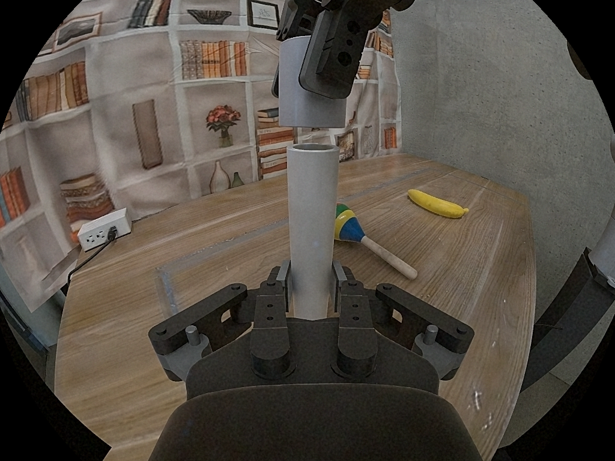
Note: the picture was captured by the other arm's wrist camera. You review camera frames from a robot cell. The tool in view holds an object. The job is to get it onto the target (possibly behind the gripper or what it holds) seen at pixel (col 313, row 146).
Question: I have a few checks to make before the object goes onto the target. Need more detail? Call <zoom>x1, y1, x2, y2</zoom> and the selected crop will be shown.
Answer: <zoom>260, 90, 360, 190</zoom>
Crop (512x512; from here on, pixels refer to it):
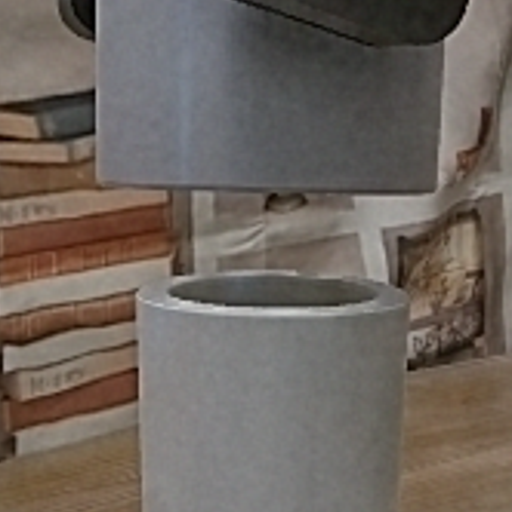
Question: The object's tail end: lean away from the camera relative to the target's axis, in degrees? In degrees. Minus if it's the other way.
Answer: +1
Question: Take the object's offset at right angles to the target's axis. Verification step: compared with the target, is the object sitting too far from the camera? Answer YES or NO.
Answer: YES
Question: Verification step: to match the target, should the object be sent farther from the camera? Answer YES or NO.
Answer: NO
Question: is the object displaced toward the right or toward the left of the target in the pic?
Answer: toward the left
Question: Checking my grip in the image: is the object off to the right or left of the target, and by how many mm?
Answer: Left, 0.6 mm
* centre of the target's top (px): x=272, y=288
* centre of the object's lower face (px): x=266, y=184
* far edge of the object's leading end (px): x=267, y=177
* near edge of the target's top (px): x=273, y=313
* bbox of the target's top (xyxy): [135, 269, 408, 313]
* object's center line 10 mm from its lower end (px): x=269, y=88
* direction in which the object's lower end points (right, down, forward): [-0.02, 0.87, 0.50]
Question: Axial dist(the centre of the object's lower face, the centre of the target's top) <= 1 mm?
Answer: no
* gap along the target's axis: 10.2 mm
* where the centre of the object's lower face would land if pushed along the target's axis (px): x=266, y=281
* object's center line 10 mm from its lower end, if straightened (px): x=266, y=88
